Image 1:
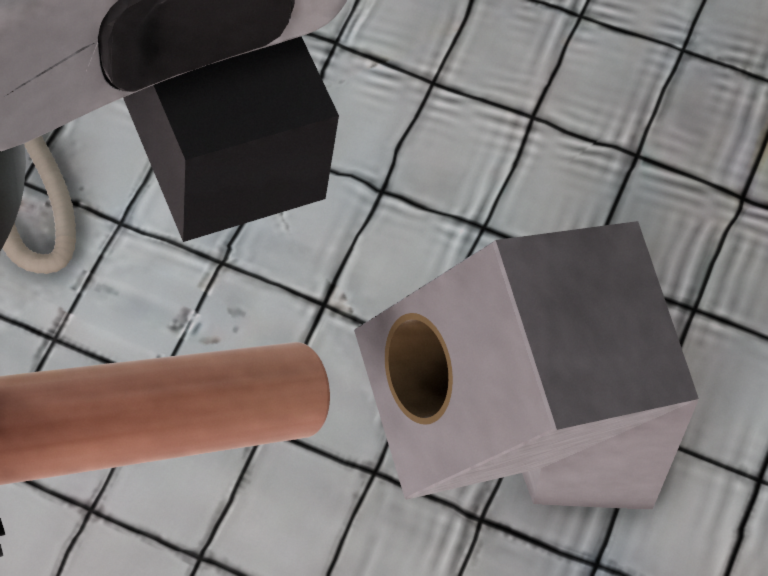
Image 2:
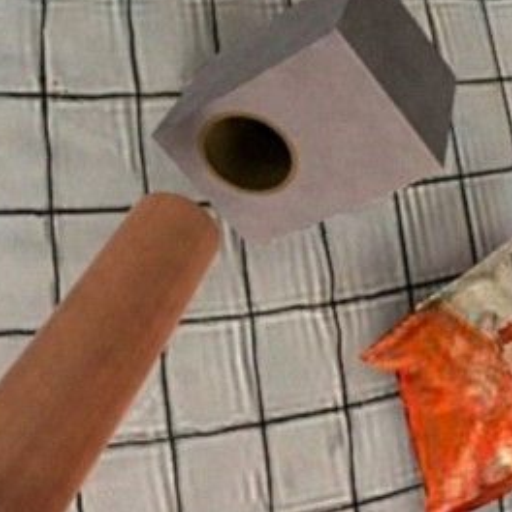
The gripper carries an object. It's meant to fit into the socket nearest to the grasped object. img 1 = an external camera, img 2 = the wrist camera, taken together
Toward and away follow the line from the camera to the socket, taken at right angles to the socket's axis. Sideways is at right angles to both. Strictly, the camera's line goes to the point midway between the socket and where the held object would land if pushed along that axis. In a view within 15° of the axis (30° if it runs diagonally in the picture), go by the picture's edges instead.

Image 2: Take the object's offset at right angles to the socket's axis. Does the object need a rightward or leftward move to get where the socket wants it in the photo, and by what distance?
Rightward, 7 mm
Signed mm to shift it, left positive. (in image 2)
-7 mm
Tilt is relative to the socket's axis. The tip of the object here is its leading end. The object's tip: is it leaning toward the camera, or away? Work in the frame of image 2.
away
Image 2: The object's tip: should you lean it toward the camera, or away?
toward
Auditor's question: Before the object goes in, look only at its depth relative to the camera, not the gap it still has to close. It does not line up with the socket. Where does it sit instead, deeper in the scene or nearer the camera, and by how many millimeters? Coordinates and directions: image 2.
Deeper in the scene, 9 mm
